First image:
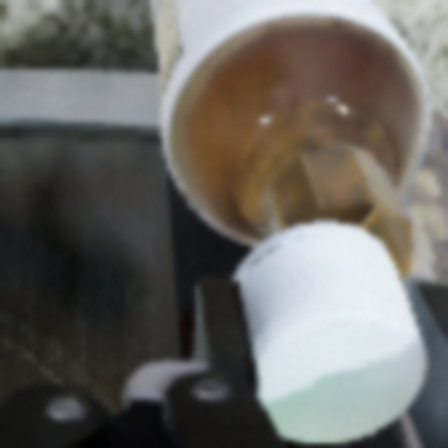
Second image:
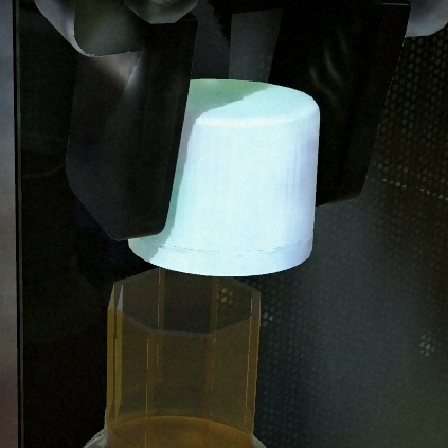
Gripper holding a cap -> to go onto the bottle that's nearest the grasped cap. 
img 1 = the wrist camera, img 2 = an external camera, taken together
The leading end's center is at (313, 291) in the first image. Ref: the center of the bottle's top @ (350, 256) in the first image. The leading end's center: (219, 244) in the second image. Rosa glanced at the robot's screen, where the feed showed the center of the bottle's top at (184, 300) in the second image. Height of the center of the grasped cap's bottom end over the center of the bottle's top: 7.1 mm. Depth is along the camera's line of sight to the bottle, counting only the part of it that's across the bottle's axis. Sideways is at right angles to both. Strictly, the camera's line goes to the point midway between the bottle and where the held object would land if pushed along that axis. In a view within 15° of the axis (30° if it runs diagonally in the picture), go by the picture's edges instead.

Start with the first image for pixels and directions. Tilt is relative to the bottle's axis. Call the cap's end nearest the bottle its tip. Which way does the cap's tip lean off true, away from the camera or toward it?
Toward

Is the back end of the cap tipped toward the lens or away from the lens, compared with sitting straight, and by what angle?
Away from the lens, 3°

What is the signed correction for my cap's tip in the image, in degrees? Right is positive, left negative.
-4°

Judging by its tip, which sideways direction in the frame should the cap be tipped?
Left
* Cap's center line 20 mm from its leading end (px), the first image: (327, 368)
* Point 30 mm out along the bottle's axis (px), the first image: (387, 357)
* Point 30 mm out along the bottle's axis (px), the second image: (190, 124)
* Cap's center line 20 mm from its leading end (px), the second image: (223, 125)
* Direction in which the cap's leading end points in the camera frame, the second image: [0.00, 0.96, 0.30]
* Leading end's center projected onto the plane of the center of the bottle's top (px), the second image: (217, 283)
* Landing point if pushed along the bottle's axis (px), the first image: (306, 269)

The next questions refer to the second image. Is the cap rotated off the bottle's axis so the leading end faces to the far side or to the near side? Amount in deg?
Near side, 5°

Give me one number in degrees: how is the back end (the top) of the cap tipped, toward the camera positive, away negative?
-5°
